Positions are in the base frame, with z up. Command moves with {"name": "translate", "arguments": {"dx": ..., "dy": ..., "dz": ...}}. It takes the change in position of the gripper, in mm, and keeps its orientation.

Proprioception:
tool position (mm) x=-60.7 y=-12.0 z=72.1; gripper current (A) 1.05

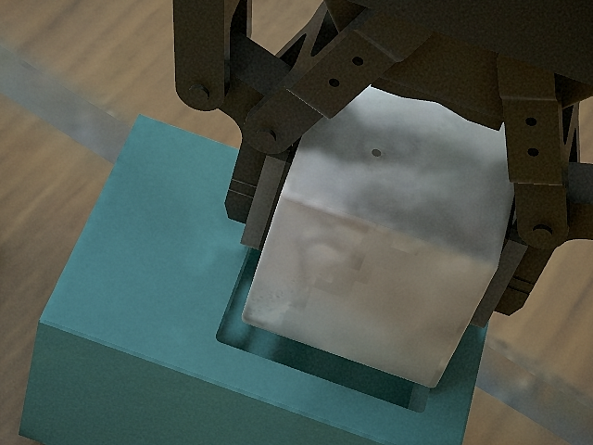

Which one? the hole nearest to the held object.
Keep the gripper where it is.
{"name": "translate", "arguments": {"dx": 0.0, "dy": 0.0, "dz": 0.0}}
